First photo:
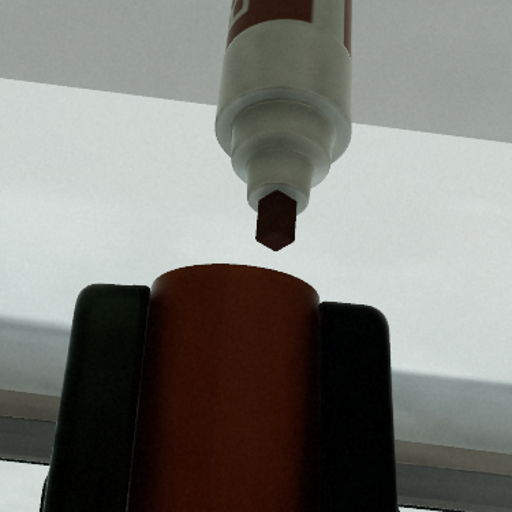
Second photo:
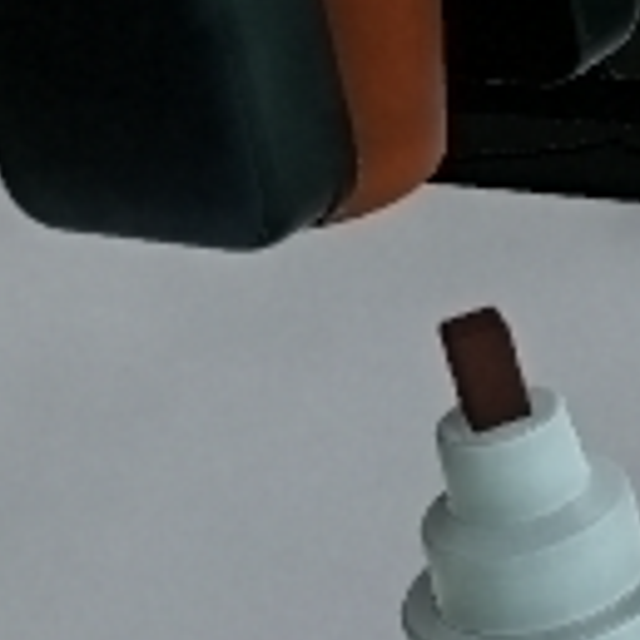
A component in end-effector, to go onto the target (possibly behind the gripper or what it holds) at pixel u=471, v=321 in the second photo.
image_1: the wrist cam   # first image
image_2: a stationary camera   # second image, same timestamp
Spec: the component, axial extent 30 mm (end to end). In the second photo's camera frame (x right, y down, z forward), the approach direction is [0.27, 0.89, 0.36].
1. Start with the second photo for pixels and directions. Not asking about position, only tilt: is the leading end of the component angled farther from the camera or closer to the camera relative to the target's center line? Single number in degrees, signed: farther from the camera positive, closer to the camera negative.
8

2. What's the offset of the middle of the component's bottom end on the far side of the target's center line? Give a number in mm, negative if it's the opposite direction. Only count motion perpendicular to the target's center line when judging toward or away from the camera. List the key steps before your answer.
The second photo: leading end at (285, 160), target at (471, 321)
The first photo: leading end at (235, 293), target at (274, 241)
Let g be the gap along the axis, d the offset away from the second photo's camera, and s the offset to the right in the second photo
s ≈ -7.5 mm
In the second photo it looks 11.6 mm out along the axis: 0.92 g + 0.38 d + 0.01 s = 11.6
In the first photo it looks 5.8 mm out along the axis: 0.82 g - 0.4 d + 0.41 s = 5.8
Solving: g = 11.8 mm, d = 2.1 mm
=> 2.1

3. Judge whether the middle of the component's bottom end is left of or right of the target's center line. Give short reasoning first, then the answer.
Leading end at (285, 160), target at (471, 321)
Gap along the axis ≈ 11.8 mm
Pushed straight on, it lands at (342, 346)
Its miss has a component of 130.7 px left
Scale that way ≈ 17.37 px/mm
Offset = 130.7 / 17.37 = 7.5 mm
=> left

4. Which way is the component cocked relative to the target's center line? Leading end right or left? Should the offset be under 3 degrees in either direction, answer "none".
left
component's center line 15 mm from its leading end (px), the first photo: (225, 433)
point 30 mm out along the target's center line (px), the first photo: (257, 484)
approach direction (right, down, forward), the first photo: [0.09, -0.78, 0.62]
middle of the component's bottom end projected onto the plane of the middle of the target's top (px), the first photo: (243, 205)

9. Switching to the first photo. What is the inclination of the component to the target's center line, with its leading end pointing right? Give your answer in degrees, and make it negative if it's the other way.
-1

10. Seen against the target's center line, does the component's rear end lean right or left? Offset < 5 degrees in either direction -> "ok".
ok
